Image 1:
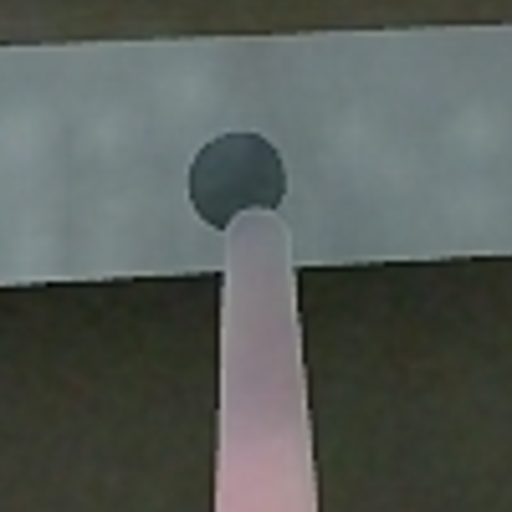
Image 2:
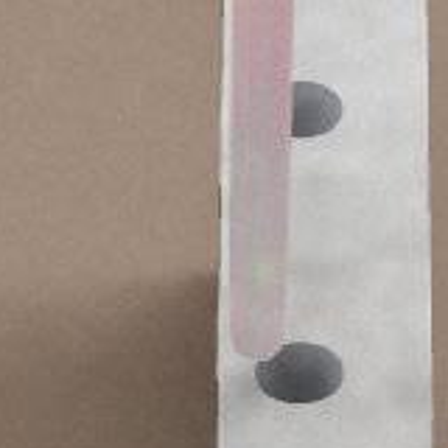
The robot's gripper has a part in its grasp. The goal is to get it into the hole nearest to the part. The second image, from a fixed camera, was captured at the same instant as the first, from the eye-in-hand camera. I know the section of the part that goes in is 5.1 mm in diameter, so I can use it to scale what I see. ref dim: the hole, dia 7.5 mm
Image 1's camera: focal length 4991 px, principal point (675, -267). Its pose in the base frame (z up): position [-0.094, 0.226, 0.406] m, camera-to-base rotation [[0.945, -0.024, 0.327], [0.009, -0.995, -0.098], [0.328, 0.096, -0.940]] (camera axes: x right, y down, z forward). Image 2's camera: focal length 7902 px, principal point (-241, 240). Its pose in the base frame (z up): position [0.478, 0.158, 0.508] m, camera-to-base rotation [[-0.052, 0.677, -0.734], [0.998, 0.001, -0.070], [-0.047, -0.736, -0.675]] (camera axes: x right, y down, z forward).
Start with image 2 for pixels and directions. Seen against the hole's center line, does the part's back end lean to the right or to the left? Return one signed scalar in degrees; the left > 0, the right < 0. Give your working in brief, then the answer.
Leading end at (257, 354)
20 mm back along its center line: (260, 142)
If it were straight, that would be at (255, 176)
The difference has a component of 4.7 px to the right
At about 12.19 px/mm, that's 4.7 / 12.19 = 0.4 mm
Its back end leans asin(0.4 / 20) = 1° that way, so its leading end points to the left
=> -1
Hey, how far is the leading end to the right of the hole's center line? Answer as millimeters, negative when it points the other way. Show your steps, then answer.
Leading end at (257, 354), hole at (299, 372)
Gap along the axis ≈ 2.9 mm
Pushed straight in, it lands at (257, 379)
Its miss has a component of 42.0 px to the left
Scale that way ≈ 11.94 px/mm
Offset = 42.0 / 11.94 = 3.5 mm
=> -3.5
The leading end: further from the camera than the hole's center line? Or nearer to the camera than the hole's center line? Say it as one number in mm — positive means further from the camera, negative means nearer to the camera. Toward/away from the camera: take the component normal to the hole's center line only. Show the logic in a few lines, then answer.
Image 2: leading end at (257, 354), hole at (299, 372)
Image 1: leading end at (257, 234), hole at (236, 181)
Let g be the gap along the axis, d the offset away from image 2's camera, and s the offset to the right in image 2
s ≈ -3.5 mm
In image 2 it looks 1.6 mm out along the axis: 0.72 g + 0.69 d = 1.6
In image 1 it looks 3.5 mm out along the axis: 0.3 g - 0.75 d - 0.59 s = 3.5
Solving: g = 2.9 mm, d = -0.7 mm
=> -0.7
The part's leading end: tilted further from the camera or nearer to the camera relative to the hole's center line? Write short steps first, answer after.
Leading end at (257, 354)
20 mm back along its center line: (260, 142)
If it were straight, that would be at (255, 176)
The difference has a component of 39.3 px further from the camera
At about 8.15 px/mm, that's 39.3 / 8.15 = 4.8 mm
Its back end leans asin(4.8 / 20) = 14° that way, so its leading end points nearer to the camera
=> nearer
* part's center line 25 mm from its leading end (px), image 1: (259, 300)
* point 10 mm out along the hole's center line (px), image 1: (270, 206)
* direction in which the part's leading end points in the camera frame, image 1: [-0.09, -0.08, 0.99]
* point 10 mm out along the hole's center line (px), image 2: (299, 285)
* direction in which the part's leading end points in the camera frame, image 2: [0.02, 0.88, 0.48]
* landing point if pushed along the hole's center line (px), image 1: (247, 227)
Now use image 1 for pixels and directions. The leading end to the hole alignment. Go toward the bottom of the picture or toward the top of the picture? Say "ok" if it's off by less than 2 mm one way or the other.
up
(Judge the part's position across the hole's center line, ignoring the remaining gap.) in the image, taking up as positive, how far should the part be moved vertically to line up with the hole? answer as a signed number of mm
+3.5 mm
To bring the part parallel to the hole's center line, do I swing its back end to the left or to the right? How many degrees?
14° right
